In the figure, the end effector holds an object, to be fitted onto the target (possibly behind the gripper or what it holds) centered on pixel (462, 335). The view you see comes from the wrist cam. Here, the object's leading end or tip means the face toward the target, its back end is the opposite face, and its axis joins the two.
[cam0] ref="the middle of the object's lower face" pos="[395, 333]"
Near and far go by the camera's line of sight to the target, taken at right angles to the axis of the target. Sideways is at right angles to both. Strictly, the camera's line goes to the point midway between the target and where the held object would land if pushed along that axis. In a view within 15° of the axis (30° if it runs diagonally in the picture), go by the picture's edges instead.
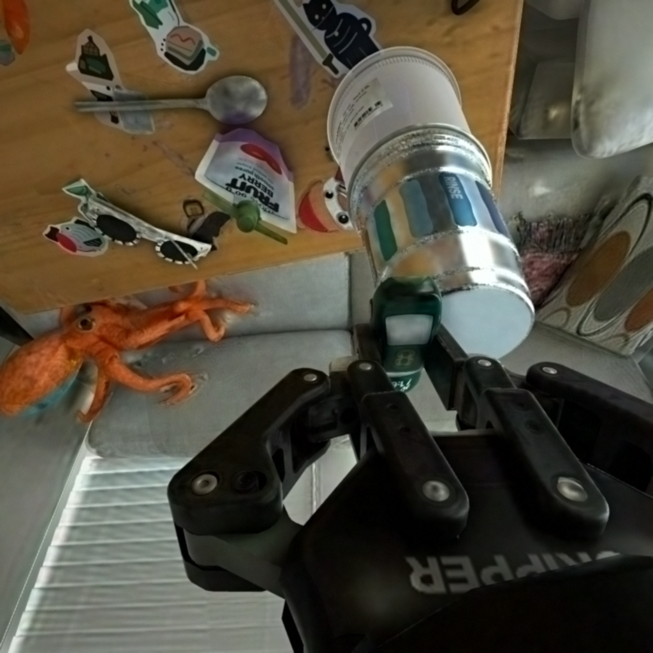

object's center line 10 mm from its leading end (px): [398, 351]
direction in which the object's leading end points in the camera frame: [-0.03, -0.77, 0.64]
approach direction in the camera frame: [-0.03, -0.76, 0.65]

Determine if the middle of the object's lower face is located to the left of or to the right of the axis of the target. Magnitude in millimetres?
29.1 mm left
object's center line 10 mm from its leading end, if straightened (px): [398, 350]
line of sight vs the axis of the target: 54 degrees

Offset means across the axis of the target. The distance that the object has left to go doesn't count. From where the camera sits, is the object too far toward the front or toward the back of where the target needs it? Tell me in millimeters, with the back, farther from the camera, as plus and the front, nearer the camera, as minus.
-19.8 mm

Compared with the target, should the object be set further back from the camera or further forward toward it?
Further back

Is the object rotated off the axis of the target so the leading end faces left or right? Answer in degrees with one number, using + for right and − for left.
0
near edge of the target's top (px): [455, 289]
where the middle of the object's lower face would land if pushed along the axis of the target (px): [393, 325]

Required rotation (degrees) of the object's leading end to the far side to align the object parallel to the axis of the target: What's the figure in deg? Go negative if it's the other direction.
1

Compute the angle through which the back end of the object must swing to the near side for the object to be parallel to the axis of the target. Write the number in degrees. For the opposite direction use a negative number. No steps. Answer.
1
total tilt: 1 degree
